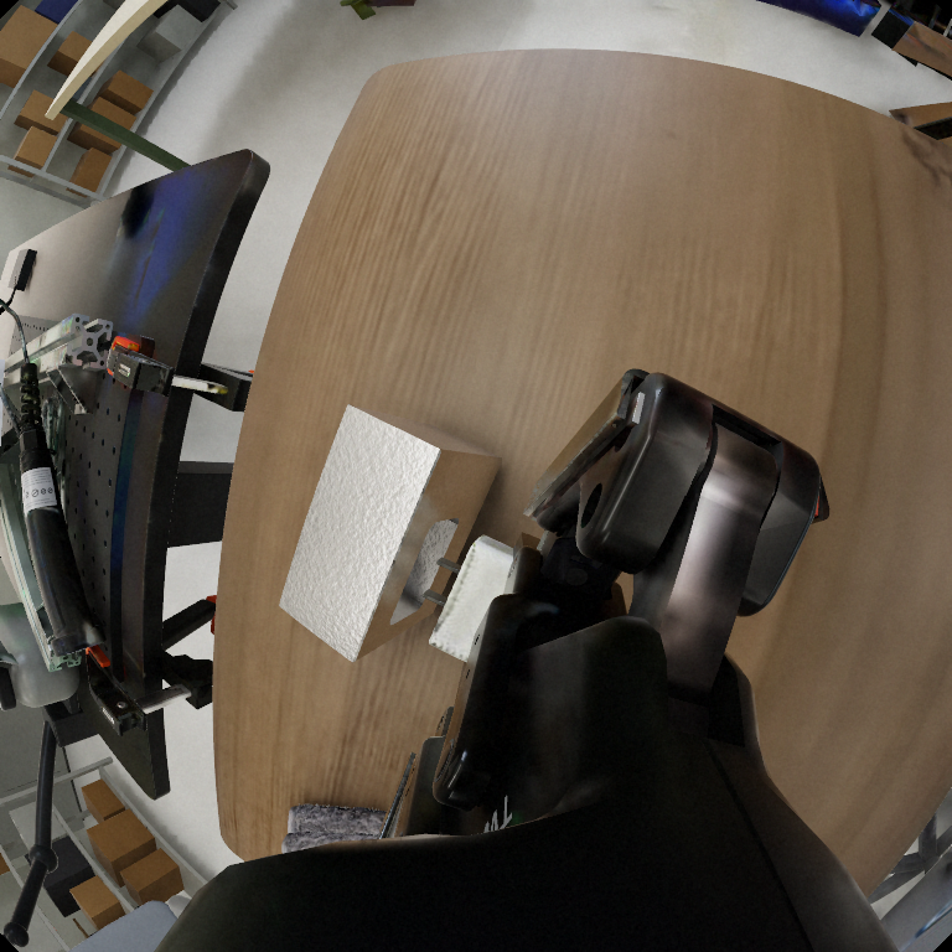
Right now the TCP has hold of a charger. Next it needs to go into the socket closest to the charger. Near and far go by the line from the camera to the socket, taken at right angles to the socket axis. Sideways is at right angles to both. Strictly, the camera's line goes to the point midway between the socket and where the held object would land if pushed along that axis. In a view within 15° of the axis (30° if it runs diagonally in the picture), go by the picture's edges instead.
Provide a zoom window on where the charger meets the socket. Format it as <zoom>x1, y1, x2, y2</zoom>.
<zoom>290, 460, 490, 660</zoom>
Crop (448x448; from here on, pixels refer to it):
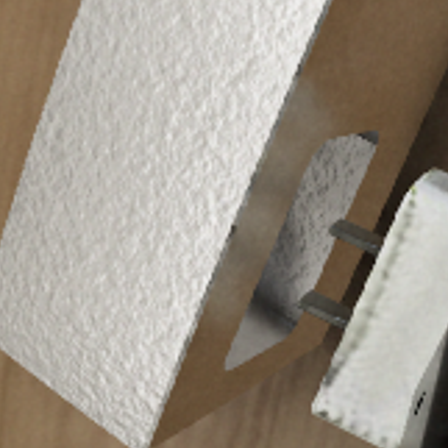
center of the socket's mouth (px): (304, 249)
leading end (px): (318, 261)
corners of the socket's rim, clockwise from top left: (317, 142), (385, 127), (293, 333), (217, 377)
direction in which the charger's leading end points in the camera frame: [-0.90, -0.40, 0.16]
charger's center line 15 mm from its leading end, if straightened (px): (404, 311)
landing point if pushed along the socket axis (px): (285, 242)

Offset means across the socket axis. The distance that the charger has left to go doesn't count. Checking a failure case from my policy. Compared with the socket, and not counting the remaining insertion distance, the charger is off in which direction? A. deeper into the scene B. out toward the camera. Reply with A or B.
B

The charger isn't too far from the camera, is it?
No, it isn't.

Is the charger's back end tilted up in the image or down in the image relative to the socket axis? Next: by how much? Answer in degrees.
4° up

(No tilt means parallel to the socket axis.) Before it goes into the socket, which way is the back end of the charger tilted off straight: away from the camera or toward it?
The back end is tilted 8° away from the camera.

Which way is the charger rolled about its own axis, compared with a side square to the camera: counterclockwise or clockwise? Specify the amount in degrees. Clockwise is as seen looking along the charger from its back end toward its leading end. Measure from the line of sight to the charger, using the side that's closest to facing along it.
20° counterclockwise

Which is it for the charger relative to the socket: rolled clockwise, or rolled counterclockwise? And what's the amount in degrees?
2° clockwise
